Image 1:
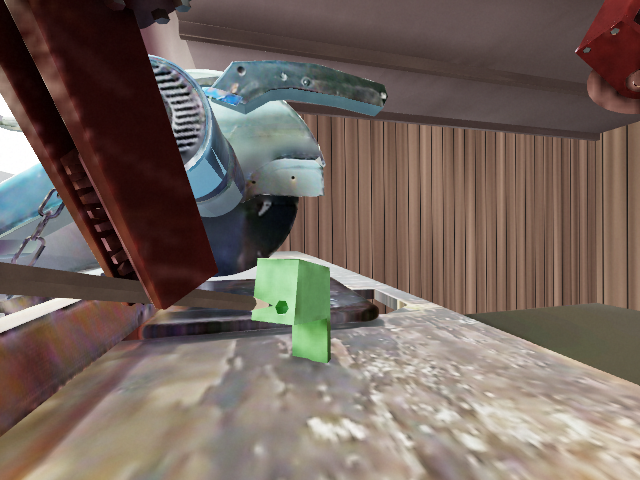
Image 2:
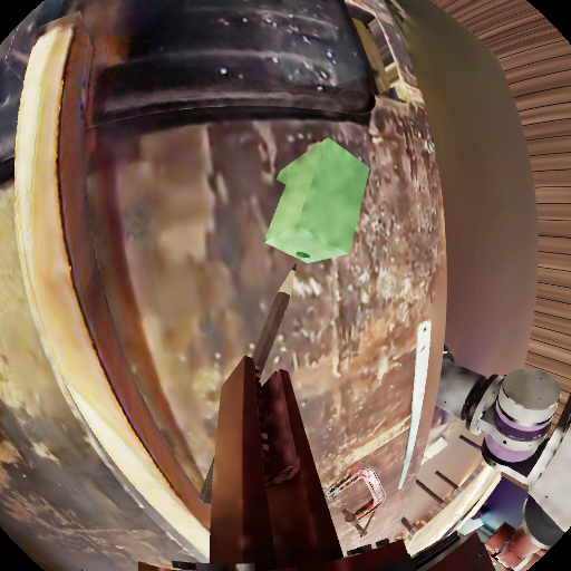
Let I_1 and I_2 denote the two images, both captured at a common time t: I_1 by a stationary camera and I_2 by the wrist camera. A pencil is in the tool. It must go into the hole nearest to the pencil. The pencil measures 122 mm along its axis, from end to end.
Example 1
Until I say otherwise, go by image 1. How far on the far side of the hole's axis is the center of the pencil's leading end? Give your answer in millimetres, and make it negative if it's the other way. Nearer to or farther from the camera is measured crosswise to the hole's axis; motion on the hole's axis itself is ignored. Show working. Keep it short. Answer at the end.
Image 1: leading end at (272, 305), hole at (281, 307)
Image 2: leading end at (296, 263), hole at (302, 254)
Let g be the gap along the axis, d the offset away from image 1's camera, and s the offset downward in image 1
s ≈ -1.4 mm
In image 1 it looks 4.9 mm out along the axis: 0.49 g + 0.87 d + 0.01 s = 4.9
In image 2 it looks 5.0 mm out along the axis: 0.95 g - 0.1 d + 0.31 s = 5.0
Solving: g = 6.0 mm, d = 2.3 mm
Answer: 2.3
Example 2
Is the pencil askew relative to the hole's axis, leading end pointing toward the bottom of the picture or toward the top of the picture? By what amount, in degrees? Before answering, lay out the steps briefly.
Leading end at (272, 305)
50 mm back along its center line: (188, 297)
If it were straight, that would be at (194, 310)
The difference has a component of 13.9 px toward the top of the picture
At about 2.96 px/mm, that's 13.9 / 2.96 = 4.7 mm
Its rear end leans asin(4.7 / 50) = 5° that way, so its leading end points toward the bottom of the picture
Answer: 5° down
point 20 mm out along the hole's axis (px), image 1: (260, 309)
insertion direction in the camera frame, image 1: [0.37, 0.19, 0.91]
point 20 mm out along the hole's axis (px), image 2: (290, 293)
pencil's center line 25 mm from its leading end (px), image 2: (277, 312)
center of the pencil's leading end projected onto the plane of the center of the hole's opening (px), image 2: (299, 252)
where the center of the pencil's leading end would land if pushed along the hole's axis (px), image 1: (278, 305)
